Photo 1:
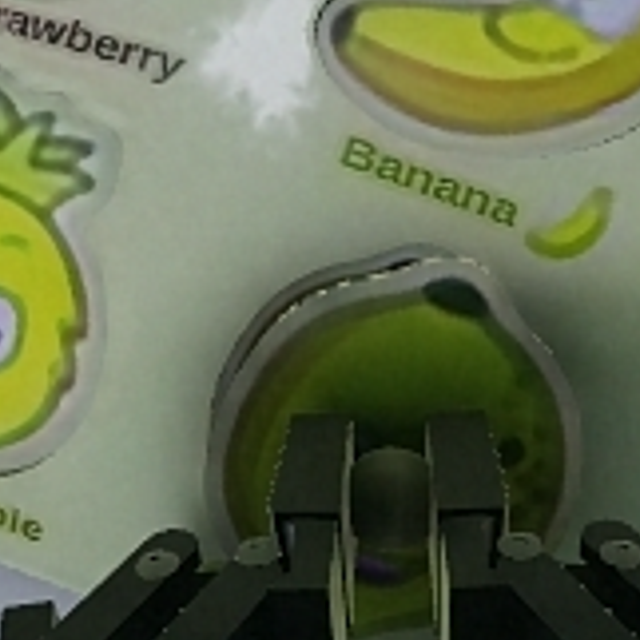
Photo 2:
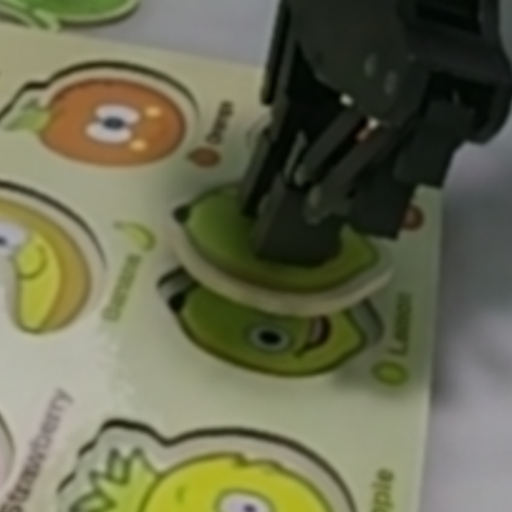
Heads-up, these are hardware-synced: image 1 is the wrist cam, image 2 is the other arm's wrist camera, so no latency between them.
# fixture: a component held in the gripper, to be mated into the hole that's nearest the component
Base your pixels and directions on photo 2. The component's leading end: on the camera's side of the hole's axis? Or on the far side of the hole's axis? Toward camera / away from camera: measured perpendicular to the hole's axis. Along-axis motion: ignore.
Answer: far side

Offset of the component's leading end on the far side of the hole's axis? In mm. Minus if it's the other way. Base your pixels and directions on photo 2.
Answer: +2.6

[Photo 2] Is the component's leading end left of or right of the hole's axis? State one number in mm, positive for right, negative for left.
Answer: -1.5

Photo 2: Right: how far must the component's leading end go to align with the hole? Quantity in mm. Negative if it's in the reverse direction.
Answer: +1.5
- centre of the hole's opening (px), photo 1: (374, 436)
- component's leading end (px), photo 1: (393, 467)
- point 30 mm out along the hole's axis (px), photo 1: (368, 510)
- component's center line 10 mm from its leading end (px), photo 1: (393, 496)
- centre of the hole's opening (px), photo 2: (272, 304)
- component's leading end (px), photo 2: (277, 247)
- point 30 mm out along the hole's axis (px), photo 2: (290, 209)
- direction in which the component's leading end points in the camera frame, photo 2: [0.00, 0.76, 0.65]
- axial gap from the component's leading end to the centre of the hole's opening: 16.3 mm
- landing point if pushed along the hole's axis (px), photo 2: (267, 297)
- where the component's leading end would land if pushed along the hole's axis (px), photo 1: (393, 432)
